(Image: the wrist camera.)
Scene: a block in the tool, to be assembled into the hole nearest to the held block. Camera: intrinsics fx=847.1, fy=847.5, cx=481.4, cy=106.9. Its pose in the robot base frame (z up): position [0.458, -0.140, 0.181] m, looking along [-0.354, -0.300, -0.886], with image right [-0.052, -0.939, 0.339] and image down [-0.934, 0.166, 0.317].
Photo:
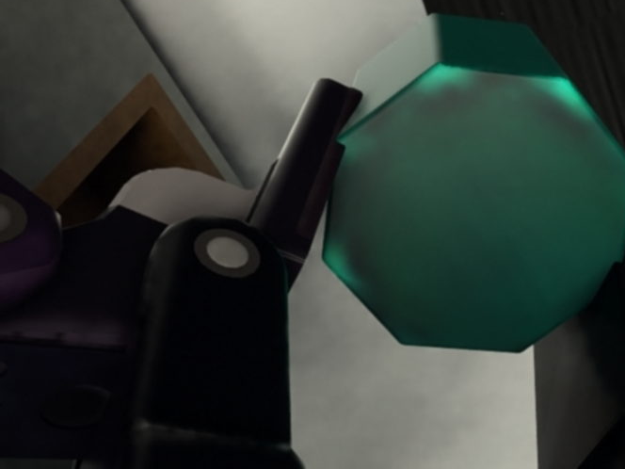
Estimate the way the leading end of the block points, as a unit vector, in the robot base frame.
[-0.56, 0.81, -0.18]

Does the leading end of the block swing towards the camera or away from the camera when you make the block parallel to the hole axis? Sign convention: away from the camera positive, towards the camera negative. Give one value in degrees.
+9

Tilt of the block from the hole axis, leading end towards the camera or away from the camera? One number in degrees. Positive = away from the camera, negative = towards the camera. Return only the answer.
-9

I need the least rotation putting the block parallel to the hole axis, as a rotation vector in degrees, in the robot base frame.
[-16, -13, -12]

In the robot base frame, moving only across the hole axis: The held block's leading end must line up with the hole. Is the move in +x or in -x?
+x

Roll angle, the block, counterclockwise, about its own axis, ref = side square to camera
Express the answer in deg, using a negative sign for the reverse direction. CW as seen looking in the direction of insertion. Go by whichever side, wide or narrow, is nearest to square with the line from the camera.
+17

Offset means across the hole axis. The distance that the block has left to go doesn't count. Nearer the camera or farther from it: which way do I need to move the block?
Nearer the camera.

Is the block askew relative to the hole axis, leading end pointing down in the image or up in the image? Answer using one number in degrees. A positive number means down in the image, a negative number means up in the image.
+22

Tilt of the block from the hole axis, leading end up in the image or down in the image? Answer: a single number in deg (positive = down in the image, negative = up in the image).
+22

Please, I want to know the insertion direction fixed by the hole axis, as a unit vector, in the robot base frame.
[-0.31, 0.81, -0.50]

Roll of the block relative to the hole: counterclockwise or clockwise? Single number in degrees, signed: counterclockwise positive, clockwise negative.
-8

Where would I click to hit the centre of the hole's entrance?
(159, 268)

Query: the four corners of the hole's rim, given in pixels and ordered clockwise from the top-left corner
(152, 102), (266, 269), (168, 459), (2, 268)

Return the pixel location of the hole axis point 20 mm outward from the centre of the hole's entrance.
(262, 241)

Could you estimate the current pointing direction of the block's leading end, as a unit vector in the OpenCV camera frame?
[-0.79, 0.60, 0.11]

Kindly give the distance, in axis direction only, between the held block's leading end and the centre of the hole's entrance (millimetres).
37.8 mm

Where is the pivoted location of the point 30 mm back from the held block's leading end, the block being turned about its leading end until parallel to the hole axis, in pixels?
(561, 191)

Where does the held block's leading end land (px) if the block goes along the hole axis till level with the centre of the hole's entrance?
(167, 290)
